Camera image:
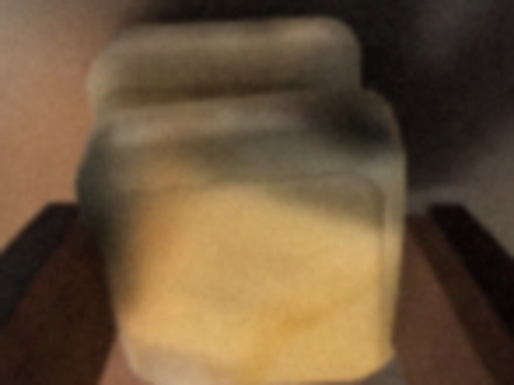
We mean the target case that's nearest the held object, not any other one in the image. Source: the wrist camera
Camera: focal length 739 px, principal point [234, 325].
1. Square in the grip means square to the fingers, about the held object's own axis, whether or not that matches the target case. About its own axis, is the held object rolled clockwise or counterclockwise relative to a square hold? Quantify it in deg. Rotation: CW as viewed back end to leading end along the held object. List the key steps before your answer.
Across its leading end, its midline runs from [114, 237] to [391, 212]
Square in the fingers, that would run from [111, 223] to [390, 225]
So it's rolled about 7° counterclockwise
=> 7 degrees counterclockwise
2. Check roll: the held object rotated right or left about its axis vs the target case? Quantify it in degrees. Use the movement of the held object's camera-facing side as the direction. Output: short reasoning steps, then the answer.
Across its leading end, its midline runs from [114, 237] to [391, 212]
Matched to the target case, that would run from [114, 236] to [391, 213]
So it's rolled about 1° left
=> 1 degree left
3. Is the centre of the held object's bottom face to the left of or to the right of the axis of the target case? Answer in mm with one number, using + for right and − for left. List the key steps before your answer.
Leading end at [250, 224], target case at [220, 191]
Gap along the axis ≈ 7.4 mm
Pushed straight on, it lands at [261, 190]
Its miss has a component of 37.8 px right
Scale that way ≈ 7.82 px/mm
Offset = 37.8 / 7.82 = 4.8 mm
=> 4.8
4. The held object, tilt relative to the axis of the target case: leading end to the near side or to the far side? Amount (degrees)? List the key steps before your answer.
Leading end at [250, 224]
10 mm back along its center line: [249, 277]
If it were straight, that would be at [234, 277]
The difference has a component of 4.4 px to the near side
At about 6.83 px/mm, that's 4.4 / 6.83 = 0.6 mm
Its back end leans asin(0.6 / 10) = 3° that way, so its leading end points to the far side
=> 3 degrees to the far side
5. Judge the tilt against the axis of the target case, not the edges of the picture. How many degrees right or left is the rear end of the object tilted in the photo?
9° right.
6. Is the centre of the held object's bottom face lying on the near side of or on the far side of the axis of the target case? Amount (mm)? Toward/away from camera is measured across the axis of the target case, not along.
2.1 mm to the near side
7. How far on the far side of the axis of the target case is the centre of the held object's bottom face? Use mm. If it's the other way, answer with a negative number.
-2.1
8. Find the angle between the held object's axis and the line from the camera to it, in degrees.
35
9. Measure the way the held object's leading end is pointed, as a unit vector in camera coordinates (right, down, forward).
[0.02, -0.68, 0.73]
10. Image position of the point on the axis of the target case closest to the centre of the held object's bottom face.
[208, 224]
